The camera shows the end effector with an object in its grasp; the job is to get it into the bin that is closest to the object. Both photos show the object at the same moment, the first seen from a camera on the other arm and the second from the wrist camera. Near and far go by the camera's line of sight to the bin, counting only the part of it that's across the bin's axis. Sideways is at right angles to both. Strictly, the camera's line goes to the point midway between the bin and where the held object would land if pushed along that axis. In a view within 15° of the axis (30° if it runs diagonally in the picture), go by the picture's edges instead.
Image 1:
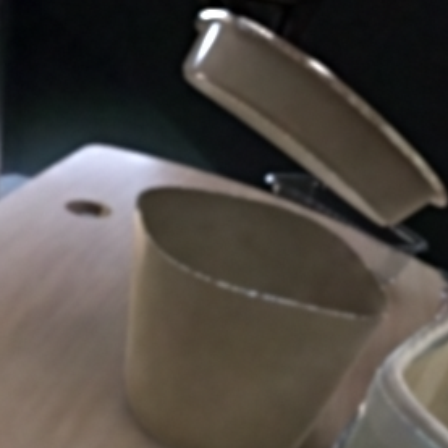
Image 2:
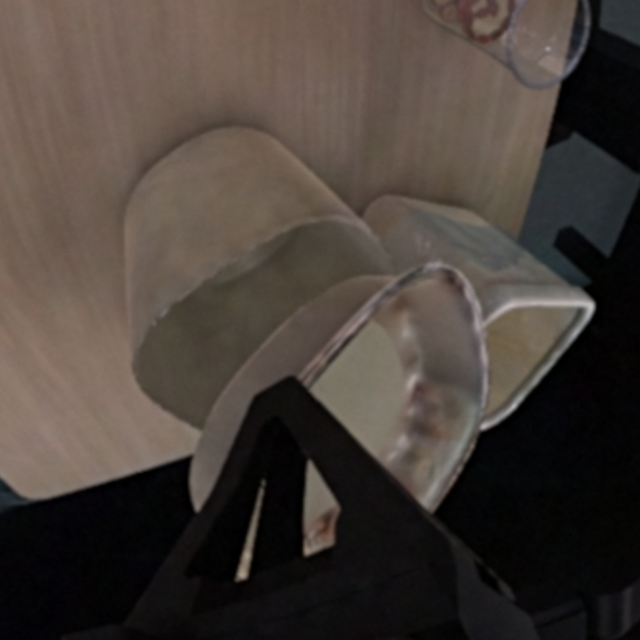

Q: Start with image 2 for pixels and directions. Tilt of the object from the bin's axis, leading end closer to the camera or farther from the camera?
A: Farther

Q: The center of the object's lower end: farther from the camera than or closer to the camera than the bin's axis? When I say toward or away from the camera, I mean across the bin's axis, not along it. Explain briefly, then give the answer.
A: Image 2: leading end at (326, 428), bin at (286, 348)
Image 1: leading end at (285, 144), bin at (264, 240)
Let g be the gap along the axis, d the offset away from image 2's camera, and s the offset to the right in image 2
s ≈ -0.9 mm
In image 2 it looks 39.2 mm out along the axis: 0.8 g + 0.6 d = 39.2
In image 1 it looks 58.8 mm out along the axis: 0.93 g - 0.35 d + 0.08 s = 58.8
Solving: g = 58.5 mm, d = -12.7 mm
So: Closer
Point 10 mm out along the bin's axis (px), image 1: (268, 226)
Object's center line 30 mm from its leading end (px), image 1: (316, 106)
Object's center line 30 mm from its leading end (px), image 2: (379, 460)
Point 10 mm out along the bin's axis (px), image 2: (293, 362)
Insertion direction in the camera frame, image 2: [-0.42, -0.63, 0.66]
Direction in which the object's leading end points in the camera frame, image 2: [-0.69, -0.26, 0.68]
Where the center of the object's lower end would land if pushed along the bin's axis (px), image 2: (277, 335)
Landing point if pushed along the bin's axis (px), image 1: (260, 231)
